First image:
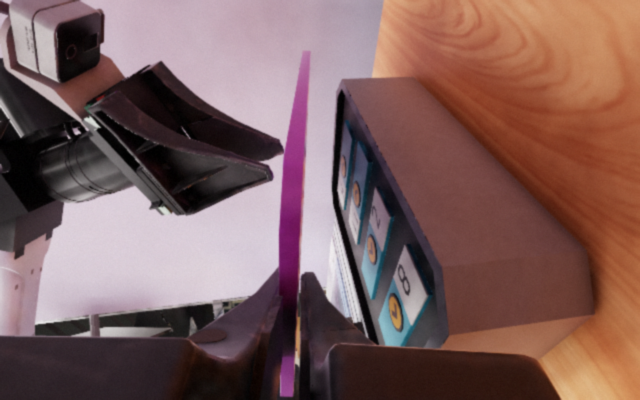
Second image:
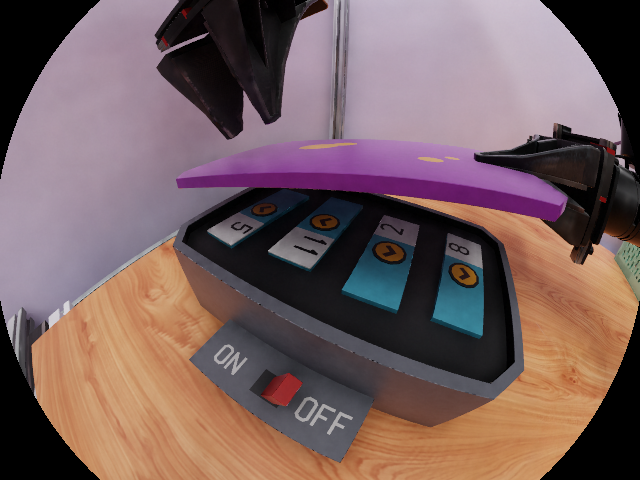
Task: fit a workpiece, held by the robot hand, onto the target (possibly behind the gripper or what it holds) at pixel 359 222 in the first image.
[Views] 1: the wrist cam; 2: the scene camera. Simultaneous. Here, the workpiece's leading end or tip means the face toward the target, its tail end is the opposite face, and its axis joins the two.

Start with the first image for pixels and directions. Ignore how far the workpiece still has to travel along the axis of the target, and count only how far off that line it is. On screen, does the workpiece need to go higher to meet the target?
No
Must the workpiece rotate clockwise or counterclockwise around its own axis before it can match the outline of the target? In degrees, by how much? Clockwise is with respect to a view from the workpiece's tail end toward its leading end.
clockwise, 7 degrees
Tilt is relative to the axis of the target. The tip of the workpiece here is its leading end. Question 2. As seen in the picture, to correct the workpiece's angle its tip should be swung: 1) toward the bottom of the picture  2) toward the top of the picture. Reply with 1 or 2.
2
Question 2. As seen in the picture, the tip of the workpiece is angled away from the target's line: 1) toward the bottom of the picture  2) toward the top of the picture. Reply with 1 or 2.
1
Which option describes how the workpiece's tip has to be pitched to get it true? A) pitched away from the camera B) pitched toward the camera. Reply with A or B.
A
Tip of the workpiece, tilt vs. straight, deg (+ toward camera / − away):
4°
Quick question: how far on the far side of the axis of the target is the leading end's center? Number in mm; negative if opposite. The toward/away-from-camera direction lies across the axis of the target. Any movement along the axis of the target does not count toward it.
-9.4
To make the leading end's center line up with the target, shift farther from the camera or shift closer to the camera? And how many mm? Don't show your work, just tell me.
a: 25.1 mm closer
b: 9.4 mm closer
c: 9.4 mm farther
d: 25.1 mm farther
c
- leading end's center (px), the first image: [303, 188]
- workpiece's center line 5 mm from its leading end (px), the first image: [296, 187]
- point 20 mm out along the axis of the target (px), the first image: [330, 225]
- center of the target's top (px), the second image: [354, 233]
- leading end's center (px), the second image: [359, 157]
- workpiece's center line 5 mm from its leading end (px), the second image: [359, 149]
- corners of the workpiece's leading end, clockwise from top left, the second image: [165, 189], [277, 148], [490, 159], [584, 230]
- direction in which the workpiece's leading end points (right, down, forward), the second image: [0.07, 0.86, 0.50]
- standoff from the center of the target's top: 36.2 mm
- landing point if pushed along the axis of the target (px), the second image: [353, 210]
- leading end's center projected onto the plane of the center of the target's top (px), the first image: [359, 183]
